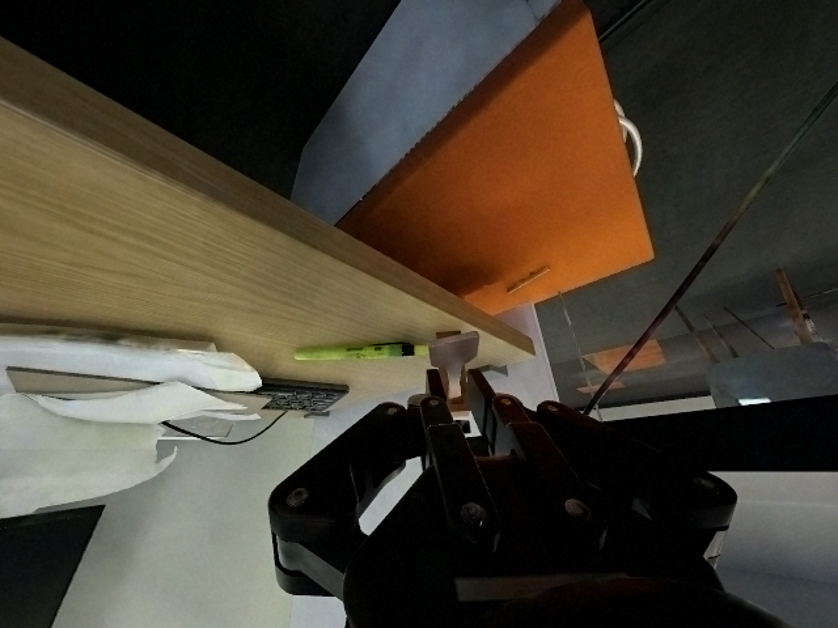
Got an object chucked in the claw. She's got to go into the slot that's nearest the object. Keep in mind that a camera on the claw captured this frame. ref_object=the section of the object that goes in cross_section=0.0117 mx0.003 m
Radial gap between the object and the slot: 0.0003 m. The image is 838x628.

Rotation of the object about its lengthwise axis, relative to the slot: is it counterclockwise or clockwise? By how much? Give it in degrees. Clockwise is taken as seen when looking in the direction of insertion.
Counterclockwise, 9°

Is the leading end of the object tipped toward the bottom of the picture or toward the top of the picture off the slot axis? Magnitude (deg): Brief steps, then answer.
Leading end at (454, 395)
50 mm back along its center line: (454, 385)
If it were straight, that would be at (453, 383)
The difference has a component of 1.7 px toward the bottom of the picture
At about 1.38 px/mm, that's 1.7 / 1.38 = 1.2 mm
Its rear end leans asin(1.2 / 50) = 1° that way, so its leading end points toward the top of the picture
Final answer: Up, 1°

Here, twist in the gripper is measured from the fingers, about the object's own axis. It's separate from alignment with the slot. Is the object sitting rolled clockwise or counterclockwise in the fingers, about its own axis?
Counterclockwise

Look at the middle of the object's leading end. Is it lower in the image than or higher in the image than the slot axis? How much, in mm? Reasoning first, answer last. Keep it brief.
Leading end at (454, 395), slot at (457, 402)
Gap along the axis ≈ 8.0 mm
Pushed straight in, it lands at (454, 397)
Its miss has a component of 4.5 px toward the top of the picture
Scale that way ≈ 1.13 px/mm
Offset = 4.5 / 1.13 = 4.0 mm
Final answer: Higher, 4.0 mm
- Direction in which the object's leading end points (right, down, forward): [0.12, 0.43, 0.89]
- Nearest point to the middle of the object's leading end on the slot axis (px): (457, 400)
